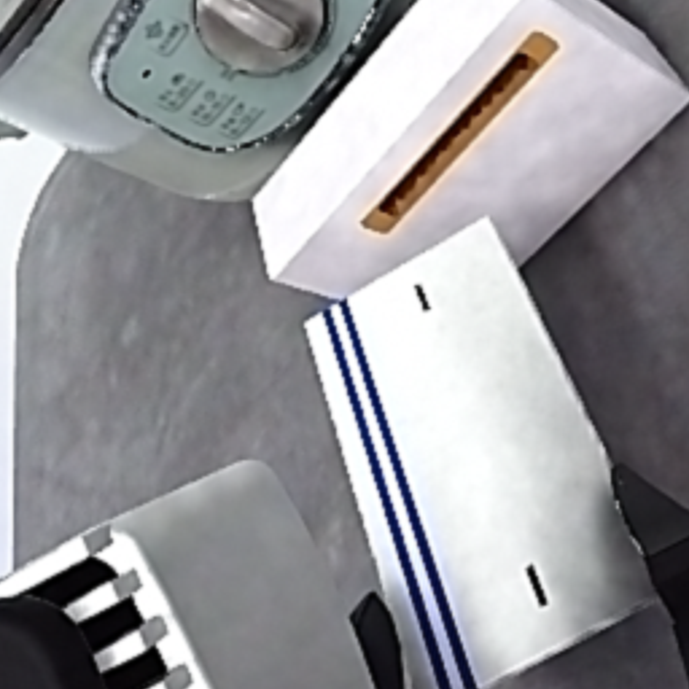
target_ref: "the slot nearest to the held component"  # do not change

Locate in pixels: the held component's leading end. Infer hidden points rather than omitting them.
[397, 271]
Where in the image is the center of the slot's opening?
[455, 138]
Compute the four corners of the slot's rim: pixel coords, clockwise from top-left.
[519, 50], [541, 63], [398, 218], [375, 209]
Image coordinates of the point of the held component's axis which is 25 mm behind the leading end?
[429, 352]
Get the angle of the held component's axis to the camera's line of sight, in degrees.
57
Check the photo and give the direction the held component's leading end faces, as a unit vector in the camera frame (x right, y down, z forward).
[-0.35, -0.72, 0.61]
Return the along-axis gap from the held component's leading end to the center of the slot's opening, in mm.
23
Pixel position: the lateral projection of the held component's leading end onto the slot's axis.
[483, 197]
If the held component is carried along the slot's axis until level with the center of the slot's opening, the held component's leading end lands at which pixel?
[376, 210]
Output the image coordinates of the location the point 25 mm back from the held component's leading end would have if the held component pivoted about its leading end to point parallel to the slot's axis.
[425, 347]
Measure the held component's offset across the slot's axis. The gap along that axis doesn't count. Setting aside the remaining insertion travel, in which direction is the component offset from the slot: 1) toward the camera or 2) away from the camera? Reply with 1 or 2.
2
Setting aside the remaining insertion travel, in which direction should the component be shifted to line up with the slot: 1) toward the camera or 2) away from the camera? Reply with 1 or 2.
1
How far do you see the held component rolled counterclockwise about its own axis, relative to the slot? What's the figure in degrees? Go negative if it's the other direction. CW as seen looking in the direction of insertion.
-21
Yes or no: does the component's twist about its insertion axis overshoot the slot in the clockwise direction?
Yes
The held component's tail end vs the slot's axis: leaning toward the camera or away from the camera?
away
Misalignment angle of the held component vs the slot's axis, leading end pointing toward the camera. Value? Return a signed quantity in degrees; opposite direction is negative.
6
